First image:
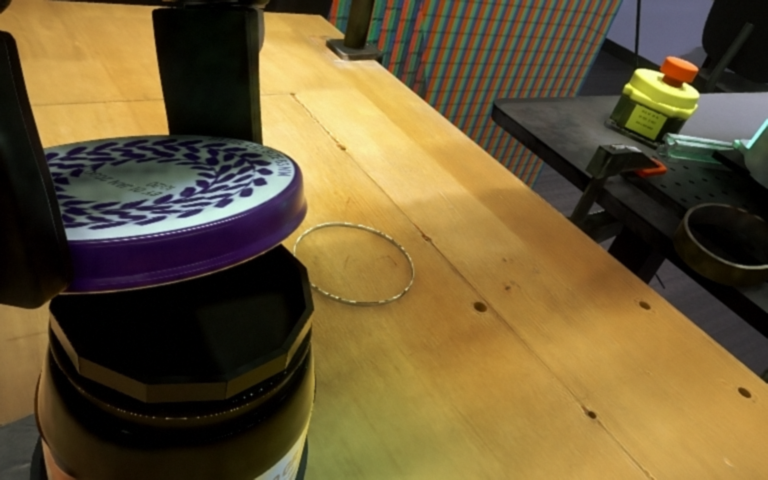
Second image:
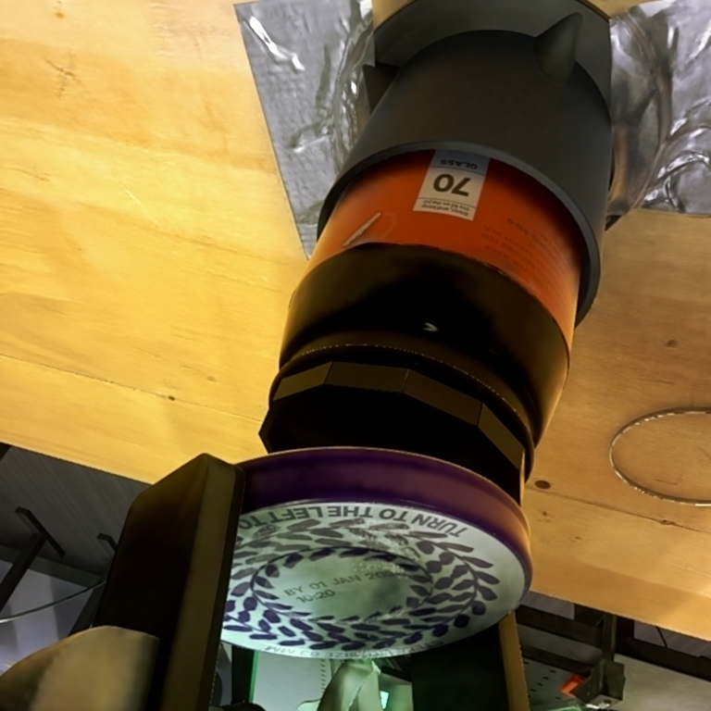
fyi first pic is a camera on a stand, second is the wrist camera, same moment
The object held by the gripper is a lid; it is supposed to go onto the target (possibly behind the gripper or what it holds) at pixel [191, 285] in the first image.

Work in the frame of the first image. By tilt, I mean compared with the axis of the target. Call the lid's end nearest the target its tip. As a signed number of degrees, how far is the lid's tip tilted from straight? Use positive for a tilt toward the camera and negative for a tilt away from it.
+16°
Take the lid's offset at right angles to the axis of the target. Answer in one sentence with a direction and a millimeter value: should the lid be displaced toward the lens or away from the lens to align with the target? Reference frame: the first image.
It should be displaced 5.3 mm away from the lens.
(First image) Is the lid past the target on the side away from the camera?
No
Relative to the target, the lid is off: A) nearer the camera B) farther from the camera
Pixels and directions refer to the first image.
A
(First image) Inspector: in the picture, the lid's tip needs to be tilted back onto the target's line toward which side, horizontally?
Left
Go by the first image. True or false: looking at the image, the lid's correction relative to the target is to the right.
True
